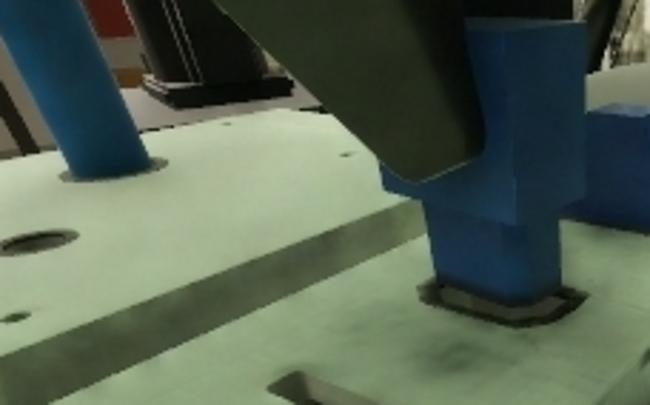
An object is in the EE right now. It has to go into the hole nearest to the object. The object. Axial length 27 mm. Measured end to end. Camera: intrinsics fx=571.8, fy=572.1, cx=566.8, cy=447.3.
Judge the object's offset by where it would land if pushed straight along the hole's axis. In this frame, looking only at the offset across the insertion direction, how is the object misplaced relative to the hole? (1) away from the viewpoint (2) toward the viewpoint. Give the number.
2
